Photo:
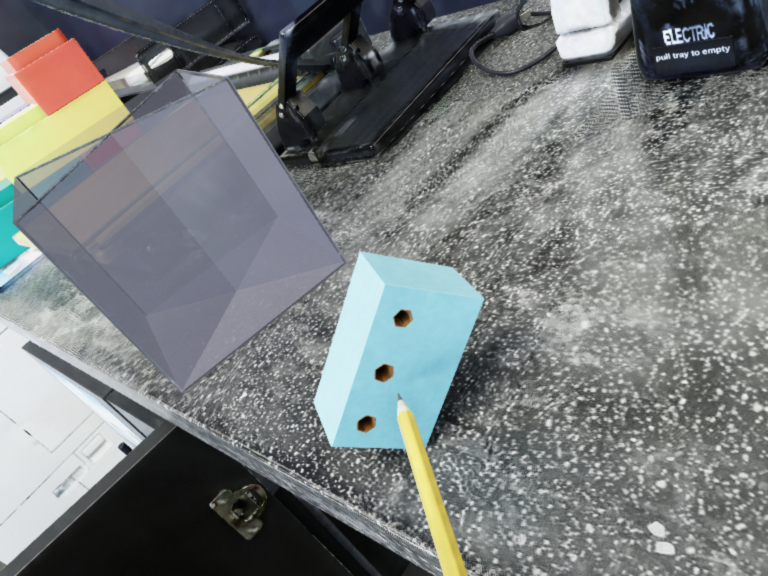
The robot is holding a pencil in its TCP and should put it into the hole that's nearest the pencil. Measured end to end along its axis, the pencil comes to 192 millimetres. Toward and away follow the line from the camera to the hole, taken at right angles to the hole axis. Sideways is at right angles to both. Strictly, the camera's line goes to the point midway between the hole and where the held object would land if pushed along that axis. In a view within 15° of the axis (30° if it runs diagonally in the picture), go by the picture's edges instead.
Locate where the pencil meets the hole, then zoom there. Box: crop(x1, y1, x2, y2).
crop(350, 360, 450, 460)
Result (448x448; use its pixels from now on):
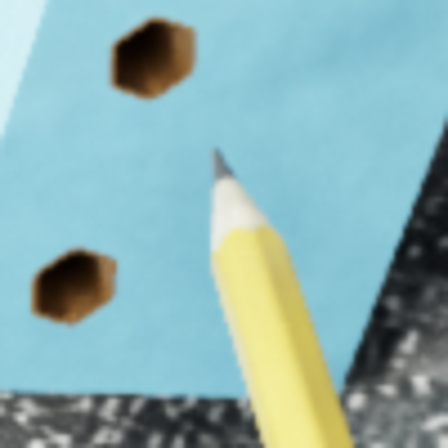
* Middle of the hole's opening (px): (152, 58)
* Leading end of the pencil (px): (214, 149)
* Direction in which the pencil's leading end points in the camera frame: [-0.18, -0.50, 0.85]
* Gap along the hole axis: 6.5 mm
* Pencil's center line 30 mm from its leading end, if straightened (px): (334, 347)
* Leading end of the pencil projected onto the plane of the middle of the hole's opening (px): (192, 111)
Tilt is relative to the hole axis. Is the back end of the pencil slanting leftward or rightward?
It slants leftward.
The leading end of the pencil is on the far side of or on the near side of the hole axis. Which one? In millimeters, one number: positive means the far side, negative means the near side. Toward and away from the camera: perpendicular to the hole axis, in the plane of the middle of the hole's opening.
8.3
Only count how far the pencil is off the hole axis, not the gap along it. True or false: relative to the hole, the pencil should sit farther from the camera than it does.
False
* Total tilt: 9°
